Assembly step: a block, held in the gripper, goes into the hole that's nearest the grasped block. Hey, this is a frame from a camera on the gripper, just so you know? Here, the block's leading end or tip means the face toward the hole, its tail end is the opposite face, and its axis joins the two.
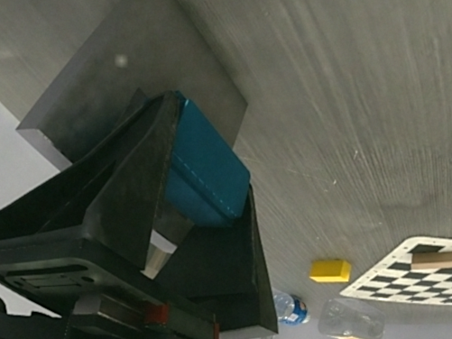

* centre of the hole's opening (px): (163, 158)
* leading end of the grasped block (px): (174, 167)
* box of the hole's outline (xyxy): [102, 86, 208, 221]
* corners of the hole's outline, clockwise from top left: (138, 86), (208, 166), (186, 221), (102, 145)
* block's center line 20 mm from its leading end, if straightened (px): (208, 167)
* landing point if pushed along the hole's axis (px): (158, 167)
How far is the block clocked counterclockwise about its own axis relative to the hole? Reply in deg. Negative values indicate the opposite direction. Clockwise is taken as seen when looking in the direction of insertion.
0
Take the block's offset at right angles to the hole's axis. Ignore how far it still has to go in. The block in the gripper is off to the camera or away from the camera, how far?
To the camera, 3 mm.
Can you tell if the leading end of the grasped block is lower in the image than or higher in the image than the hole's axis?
lower
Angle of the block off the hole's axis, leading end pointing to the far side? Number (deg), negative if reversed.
-2
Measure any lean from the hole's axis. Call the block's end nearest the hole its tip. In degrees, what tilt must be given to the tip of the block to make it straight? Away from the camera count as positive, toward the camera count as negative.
+2°
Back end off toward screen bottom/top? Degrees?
Toward screen top, 5°
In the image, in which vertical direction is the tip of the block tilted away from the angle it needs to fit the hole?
Down
